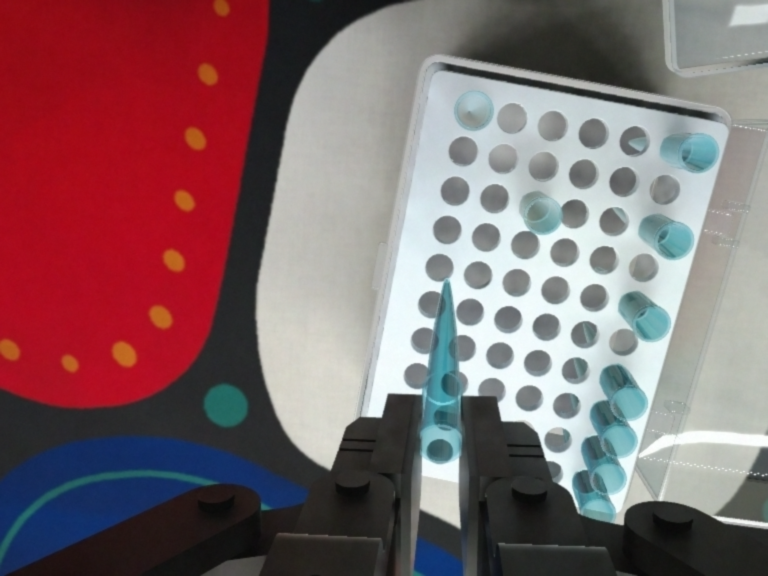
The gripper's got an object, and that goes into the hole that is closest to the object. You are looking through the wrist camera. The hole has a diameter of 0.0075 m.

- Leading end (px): [446, 280]
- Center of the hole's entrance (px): [439, 267]
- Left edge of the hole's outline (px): [425, 267]
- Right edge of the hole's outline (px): [453, 267]
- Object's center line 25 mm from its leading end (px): [445, 325]
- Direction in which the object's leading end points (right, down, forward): [0.09, -0.44, 0.90]
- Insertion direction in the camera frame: [0.07, -0.23, 0.97]
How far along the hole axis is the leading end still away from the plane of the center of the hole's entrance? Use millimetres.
Can't tell exactly when looking along the axis: roughly 0 to 18 mm. A side view would help.
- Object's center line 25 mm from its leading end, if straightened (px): [447, 304]
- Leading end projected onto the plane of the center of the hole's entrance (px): [446, 277]
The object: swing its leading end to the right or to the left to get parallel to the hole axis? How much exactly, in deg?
1 degree left
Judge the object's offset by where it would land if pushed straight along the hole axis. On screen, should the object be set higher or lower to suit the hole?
higher
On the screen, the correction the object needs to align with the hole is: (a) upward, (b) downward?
(a) upward
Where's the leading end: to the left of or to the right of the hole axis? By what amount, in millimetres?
2 mm right
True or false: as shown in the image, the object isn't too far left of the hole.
True
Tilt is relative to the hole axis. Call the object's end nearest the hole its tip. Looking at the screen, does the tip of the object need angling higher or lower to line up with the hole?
Lower
